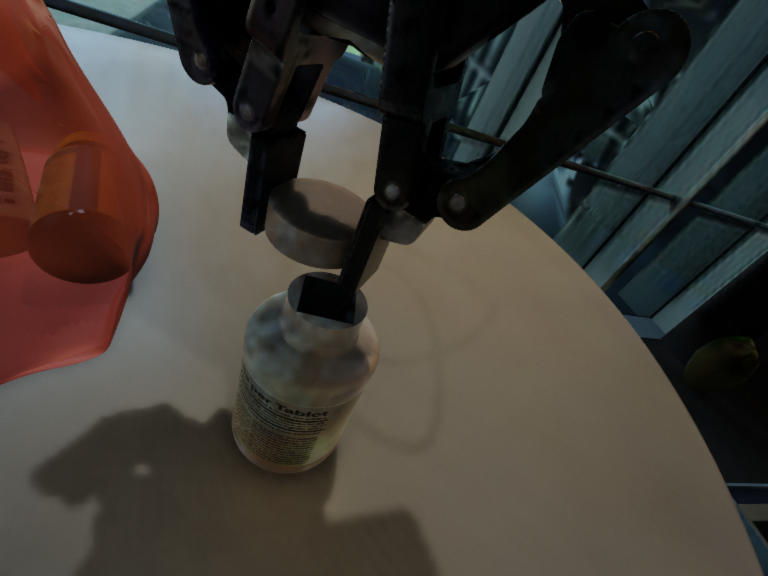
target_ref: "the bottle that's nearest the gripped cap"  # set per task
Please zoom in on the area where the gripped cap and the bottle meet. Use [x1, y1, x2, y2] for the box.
[200, 160, 410, 370]
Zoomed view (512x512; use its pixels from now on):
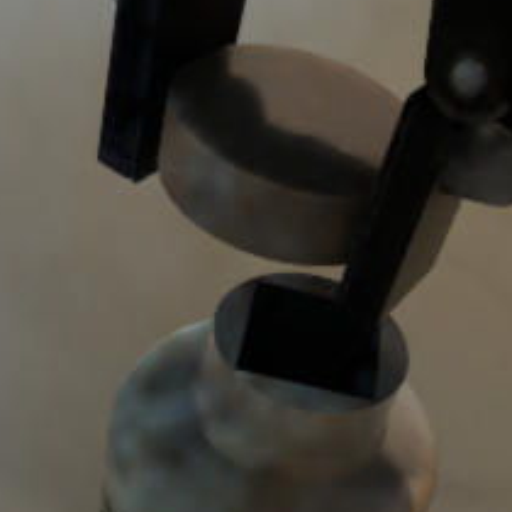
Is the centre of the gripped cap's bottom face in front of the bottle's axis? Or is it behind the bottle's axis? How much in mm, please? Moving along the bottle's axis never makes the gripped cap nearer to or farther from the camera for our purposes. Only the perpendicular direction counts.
behind, 17 mm
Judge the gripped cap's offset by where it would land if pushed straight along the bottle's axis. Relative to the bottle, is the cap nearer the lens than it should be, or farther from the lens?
Farther
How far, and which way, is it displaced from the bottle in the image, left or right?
11 mm left
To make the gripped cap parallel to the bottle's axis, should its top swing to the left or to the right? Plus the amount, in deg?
0 degrees
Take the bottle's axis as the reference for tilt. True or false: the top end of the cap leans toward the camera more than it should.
True
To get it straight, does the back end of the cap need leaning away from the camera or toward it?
Away from the camera
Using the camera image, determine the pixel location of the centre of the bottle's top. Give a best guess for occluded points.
x=314, y=338
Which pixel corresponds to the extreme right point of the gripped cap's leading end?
x=405, y=219
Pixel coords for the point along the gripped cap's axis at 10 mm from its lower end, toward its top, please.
x=301, y=129
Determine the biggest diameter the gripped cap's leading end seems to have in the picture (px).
256 px
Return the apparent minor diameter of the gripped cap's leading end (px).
144 px
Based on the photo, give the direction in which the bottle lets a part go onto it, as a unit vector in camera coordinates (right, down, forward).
[-0.32, 0.73, 0.61]
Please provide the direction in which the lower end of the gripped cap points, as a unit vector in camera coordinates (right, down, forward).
[-0.33, 0.70, 0.63]
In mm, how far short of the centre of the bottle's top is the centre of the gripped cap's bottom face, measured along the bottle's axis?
15 mm
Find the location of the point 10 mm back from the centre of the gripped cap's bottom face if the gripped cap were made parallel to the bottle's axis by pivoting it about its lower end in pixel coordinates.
x=301, y=128
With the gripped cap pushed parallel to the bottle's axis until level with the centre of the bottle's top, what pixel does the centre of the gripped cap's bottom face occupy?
x=267, y=254
